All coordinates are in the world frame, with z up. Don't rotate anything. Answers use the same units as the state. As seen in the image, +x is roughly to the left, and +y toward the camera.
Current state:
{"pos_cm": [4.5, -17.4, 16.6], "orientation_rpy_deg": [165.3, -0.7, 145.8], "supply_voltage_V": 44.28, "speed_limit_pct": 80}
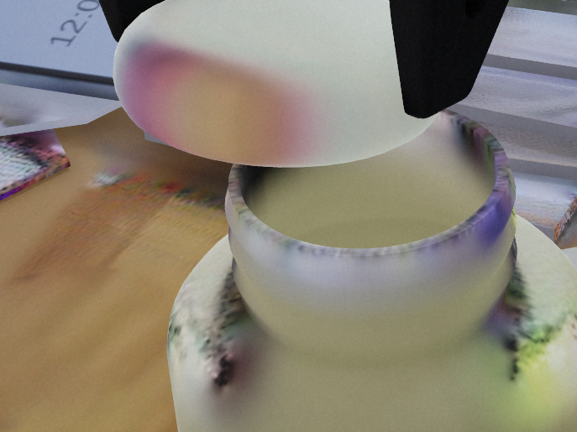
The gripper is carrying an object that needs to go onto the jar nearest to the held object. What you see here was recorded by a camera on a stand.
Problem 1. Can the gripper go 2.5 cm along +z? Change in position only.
[0.0, 0.0, 2.5]
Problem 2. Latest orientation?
[165.3, -0.7, 145.8]
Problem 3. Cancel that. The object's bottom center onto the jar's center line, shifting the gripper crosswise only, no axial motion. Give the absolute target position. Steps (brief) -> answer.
Now at [4.5, -17.4, 16.6]
Move by [-1.3, -1.9, 0.0]
x: 4.5 - 1.3 = 3.2
y: -17.4 - 1.9 = -19.3
z: 16.6 + 0.0 = 16.6
Final answer: [3.2, -19.3, 16.6]
